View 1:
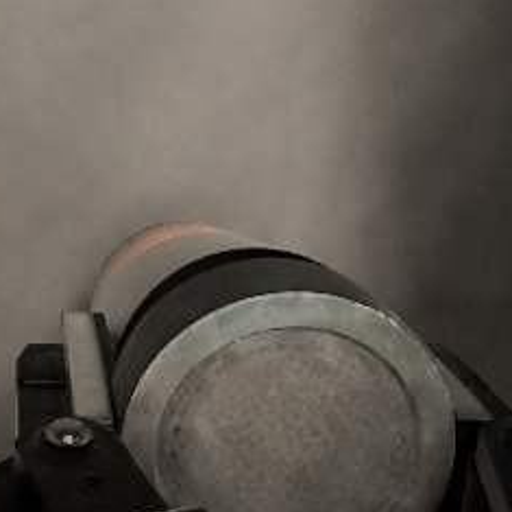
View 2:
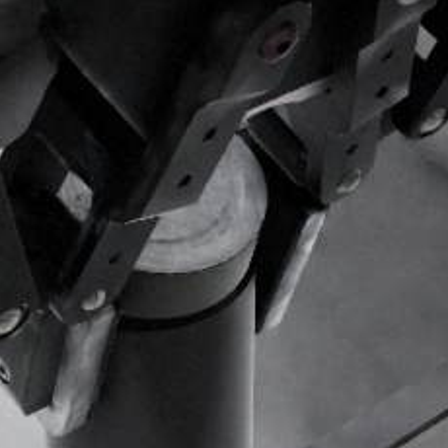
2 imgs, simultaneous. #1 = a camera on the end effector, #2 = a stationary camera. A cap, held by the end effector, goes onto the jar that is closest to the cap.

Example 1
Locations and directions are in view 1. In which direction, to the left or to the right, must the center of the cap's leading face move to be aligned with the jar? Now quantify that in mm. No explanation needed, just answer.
0 mm
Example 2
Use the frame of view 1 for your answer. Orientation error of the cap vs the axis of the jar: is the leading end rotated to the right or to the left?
Left
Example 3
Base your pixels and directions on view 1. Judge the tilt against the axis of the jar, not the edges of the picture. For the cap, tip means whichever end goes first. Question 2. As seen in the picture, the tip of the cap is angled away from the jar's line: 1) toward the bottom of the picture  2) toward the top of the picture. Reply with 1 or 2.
2
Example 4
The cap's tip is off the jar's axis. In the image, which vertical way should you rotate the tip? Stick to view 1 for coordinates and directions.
Down
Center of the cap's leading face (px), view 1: [262, 405]
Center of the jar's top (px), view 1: [256, 395]
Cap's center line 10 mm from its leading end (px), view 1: [282, 442]
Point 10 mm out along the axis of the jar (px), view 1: [270, 411]
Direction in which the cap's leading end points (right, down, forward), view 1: [-0.01, -0.22, 0.97]
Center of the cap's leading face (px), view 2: [138, 227]
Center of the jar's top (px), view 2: [141, 255]
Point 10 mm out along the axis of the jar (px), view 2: [140, 211]
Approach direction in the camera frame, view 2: [0.04, 0.76, 0.65]
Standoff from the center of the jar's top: 7 mm
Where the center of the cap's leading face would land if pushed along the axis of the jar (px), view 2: [139, 256]
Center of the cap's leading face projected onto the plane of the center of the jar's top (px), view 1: [252, 394]
